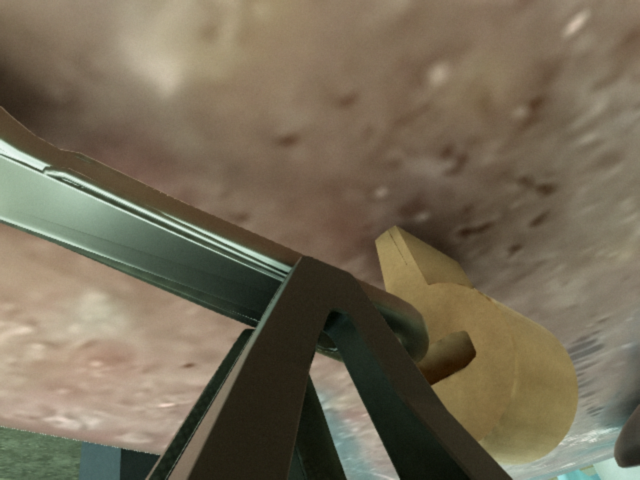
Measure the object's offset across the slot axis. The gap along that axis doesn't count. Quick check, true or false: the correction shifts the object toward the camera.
False
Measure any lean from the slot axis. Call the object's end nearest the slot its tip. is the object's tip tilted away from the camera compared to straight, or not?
no
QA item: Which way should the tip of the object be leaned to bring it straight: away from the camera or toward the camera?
The tip should be leaned 20° away from the camera.
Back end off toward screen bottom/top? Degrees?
Toward screen top, 4°
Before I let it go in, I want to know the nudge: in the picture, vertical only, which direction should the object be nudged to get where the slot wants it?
Down
